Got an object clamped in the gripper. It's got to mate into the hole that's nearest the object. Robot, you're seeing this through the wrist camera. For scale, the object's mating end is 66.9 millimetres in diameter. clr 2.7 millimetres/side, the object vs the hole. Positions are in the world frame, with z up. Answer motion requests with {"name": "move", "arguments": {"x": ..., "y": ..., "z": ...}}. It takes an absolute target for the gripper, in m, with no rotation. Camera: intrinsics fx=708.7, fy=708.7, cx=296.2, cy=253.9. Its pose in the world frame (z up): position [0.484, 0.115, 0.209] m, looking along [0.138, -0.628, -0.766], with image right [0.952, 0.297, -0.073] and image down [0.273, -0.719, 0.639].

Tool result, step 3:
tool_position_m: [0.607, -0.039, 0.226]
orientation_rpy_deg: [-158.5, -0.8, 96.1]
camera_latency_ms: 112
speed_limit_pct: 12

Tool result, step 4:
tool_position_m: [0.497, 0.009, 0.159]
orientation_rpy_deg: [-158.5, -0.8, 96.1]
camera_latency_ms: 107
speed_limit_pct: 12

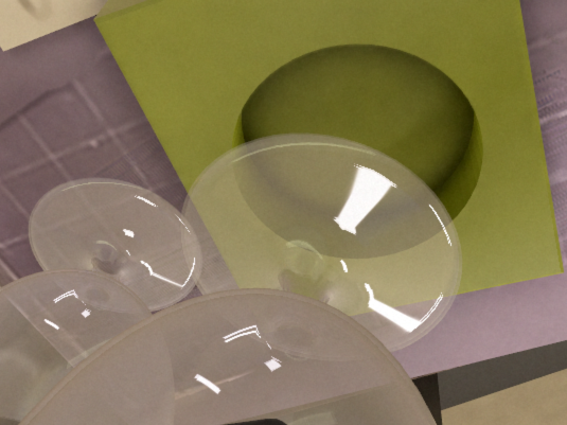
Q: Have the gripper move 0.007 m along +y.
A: {"name": "move", "arguments": {"x": 0.497, "y": 0.016, "z": 0.159}}

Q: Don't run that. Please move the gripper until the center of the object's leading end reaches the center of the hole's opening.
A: {"name": "move", "arguments": {"x": 0.507, "y": 0.008, "z": 0.111}}

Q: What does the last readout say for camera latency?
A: 107 ms
